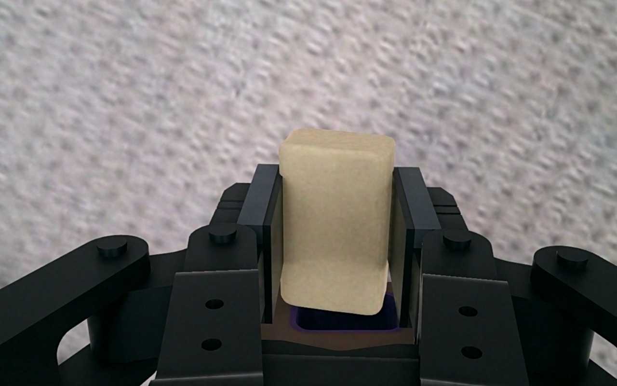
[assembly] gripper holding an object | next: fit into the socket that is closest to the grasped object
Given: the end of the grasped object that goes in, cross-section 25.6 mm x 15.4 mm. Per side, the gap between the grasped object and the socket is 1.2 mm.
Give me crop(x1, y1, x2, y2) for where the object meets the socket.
crop(110, 46, 450, 386)
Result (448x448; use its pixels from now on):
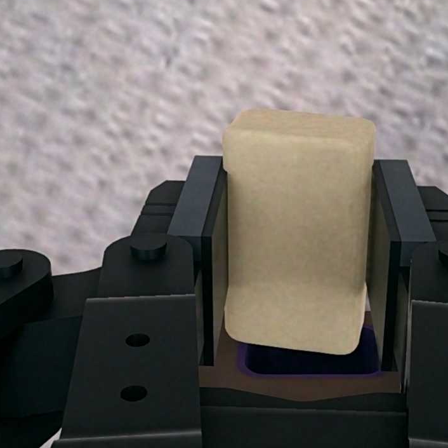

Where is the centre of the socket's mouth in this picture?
(313, 349)

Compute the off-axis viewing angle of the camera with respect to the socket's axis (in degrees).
57 deg

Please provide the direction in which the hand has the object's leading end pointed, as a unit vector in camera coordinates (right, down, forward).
[-0.01, 0.92, 0.40]

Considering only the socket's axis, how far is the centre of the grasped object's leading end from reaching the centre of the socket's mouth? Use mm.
10.1 mm

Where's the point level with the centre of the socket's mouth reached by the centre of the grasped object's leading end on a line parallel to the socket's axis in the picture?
(294, 374)

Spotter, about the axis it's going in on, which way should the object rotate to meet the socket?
Counterclockwise

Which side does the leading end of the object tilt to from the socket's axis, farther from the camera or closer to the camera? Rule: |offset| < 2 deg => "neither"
neither

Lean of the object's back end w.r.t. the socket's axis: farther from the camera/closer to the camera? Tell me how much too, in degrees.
Closer, 1 deg

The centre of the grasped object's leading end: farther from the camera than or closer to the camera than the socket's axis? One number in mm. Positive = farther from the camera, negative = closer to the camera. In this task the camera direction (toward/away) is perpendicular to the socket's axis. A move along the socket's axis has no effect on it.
-8.9

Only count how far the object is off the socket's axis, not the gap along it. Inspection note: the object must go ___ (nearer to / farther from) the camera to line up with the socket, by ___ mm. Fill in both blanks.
Farther from, 8.9 mm

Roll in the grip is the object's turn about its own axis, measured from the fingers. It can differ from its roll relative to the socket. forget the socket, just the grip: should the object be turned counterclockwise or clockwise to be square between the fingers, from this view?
counterclockwise

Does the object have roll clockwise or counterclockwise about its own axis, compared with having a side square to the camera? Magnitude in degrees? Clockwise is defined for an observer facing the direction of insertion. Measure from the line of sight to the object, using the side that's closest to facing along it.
Clockwise, 11 deg
